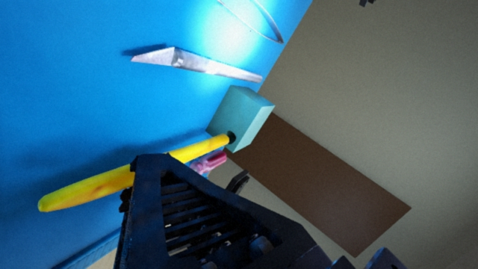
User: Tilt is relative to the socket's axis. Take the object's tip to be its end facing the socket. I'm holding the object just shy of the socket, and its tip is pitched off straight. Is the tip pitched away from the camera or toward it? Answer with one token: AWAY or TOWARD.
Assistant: TOWARD
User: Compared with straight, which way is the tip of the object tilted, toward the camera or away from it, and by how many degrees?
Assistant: Toward the camera, 10°
